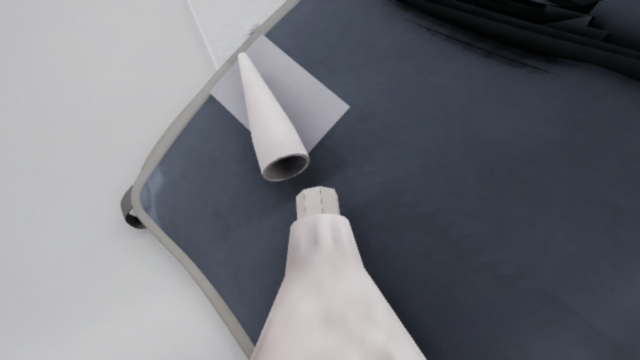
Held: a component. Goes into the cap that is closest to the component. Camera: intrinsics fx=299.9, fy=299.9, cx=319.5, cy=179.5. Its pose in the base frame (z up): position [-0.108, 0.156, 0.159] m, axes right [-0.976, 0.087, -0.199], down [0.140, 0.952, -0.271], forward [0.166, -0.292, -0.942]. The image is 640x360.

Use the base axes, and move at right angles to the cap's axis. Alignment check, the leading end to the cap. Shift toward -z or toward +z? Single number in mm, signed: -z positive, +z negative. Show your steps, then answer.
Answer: Move to the right ≈ -5.1 mm, along [-0.94, -0.30, -0.14]
Move away from the viewer ≈ 3.8 mm, along [0.11, 0.10, -0.99]
z: -5.1 × -0.14 + 3.8 × -0.99 = -3.0 mm
Answer: 3.0

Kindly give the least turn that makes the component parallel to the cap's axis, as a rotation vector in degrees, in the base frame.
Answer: [-8, -4, 15]

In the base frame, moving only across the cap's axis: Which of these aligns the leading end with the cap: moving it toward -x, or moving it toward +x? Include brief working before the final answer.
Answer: Move to the right ≈ -5.1 mm, along [-0.94, -0.30, -0.14]
Move away from the viewer ≈ 3.8 mm, along [0.11, 0.10, -0.99]
x: -5.1 × -0.94 + 3.8 × 0.11 = 5.2 mm
Answer: +x

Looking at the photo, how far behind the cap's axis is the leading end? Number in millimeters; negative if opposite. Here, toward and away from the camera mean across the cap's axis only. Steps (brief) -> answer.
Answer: Leading end at (316, 196), cap at (286, 168)
Gap along the axis ≈ 13.8 mm
Pushed straight in, it lands at (300, 156)
Its miss has a component of 5.7 px toward the viewer
Scale that way ≈ 1.51 px/mm
Offset = 5.7 / 1.51 = 3.8 mm
Answer: -3.8

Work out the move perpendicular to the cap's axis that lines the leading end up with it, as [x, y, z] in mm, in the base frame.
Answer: [5.3, 1.9, -3.0]

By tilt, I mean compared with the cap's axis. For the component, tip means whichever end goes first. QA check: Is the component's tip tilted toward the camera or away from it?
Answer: The tip is tilted 7° away from the camera.

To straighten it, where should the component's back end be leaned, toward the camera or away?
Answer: It should be leaned away from the camera.

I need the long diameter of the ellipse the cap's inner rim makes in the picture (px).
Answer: 43

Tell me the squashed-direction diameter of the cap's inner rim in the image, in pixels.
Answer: 20

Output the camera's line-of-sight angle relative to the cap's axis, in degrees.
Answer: 63

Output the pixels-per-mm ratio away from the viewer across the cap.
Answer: 1.5

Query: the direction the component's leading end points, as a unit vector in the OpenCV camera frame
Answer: [-0.10, -0.87, 0.49]

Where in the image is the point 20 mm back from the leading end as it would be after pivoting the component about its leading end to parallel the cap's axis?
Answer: (345, 263)

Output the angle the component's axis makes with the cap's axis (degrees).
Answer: 17
